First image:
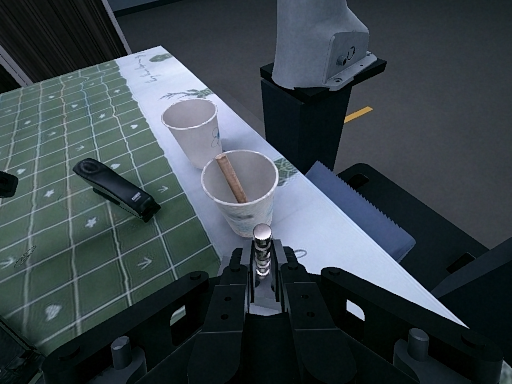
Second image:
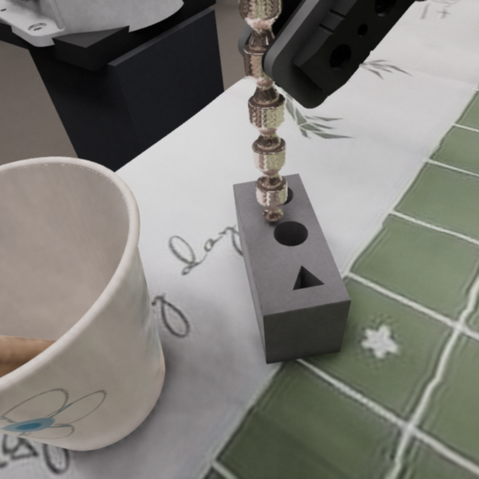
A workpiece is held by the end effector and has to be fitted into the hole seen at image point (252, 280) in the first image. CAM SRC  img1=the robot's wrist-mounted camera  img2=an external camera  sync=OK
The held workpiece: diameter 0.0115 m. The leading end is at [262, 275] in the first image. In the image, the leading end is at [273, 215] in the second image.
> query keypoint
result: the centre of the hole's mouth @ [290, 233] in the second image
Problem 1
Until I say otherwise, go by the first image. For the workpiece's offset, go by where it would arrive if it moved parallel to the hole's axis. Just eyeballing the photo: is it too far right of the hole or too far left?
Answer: It's too far right.
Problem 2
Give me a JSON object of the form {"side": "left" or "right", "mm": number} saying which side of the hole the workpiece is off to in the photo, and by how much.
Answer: {"side": "right", "mm": 9.6}
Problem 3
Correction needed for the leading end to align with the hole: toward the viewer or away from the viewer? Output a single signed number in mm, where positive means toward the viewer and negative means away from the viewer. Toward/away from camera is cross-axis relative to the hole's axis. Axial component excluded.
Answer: 0.5
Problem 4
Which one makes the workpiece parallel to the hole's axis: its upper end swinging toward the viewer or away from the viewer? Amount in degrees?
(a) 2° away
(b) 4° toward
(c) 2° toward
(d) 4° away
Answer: a
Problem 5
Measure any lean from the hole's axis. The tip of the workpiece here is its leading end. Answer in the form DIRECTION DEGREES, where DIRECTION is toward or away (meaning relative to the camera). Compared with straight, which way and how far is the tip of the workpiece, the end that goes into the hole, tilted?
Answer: away 2
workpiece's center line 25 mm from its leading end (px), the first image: [262, 264]
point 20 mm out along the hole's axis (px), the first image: [250, 272]
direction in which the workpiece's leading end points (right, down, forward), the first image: [0.03, 0.62, 0.78]
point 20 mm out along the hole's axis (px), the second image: [291, 194]
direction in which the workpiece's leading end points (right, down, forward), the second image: [0.10, 0.72, 0.69]
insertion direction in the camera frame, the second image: [0.08, 0.67, 0.74]
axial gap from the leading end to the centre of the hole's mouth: 3.0 mm
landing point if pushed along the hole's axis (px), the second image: [273, 220]
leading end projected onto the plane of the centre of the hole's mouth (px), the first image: [263, 276]
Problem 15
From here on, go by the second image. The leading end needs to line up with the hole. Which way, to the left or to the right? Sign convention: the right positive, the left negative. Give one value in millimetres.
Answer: 6.7
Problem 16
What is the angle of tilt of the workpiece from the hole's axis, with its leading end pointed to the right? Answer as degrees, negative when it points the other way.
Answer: 1
